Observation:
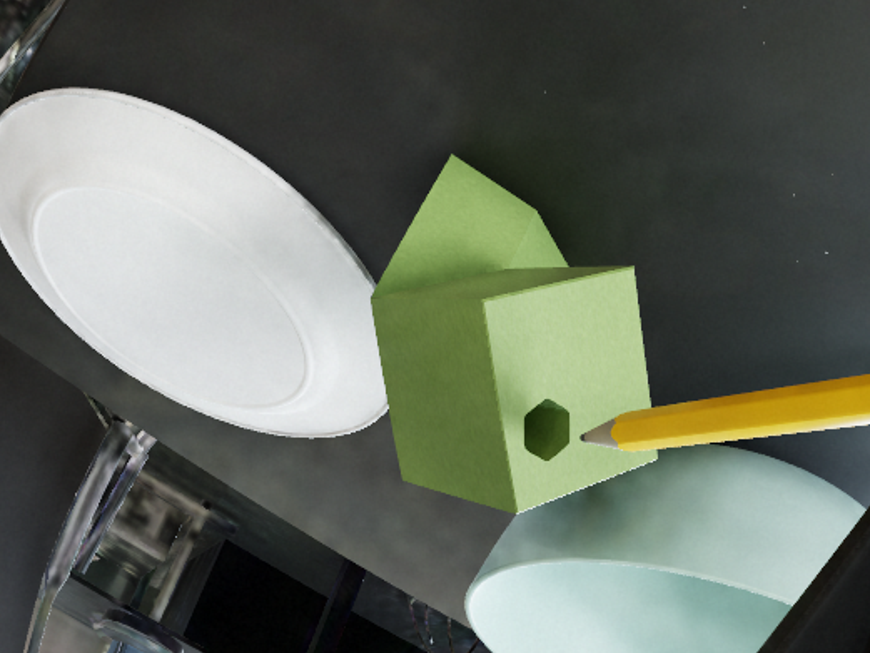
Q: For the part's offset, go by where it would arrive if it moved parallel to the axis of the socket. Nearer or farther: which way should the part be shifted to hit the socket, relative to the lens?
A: Farther

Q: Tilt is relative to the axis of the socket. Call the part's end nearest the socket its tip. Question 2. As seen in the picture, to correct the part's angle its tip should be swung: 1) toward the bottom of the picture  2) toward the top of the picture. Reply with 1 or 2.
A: 2

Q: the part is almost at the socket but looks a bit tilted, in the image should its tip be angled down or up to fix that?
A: its tip should be angled up.

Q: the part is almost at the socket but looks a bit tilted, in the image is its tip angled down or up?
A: its tip is angled down.

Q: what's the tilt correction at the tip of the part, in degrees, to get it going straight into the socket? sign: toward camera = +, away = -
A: +2.5°

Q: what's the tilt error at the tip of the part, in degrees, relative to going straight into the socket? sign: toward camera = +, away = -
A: -2.5°

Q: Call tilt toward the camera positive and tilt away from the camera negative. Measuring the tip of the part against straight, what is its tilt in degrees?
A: -2.5°
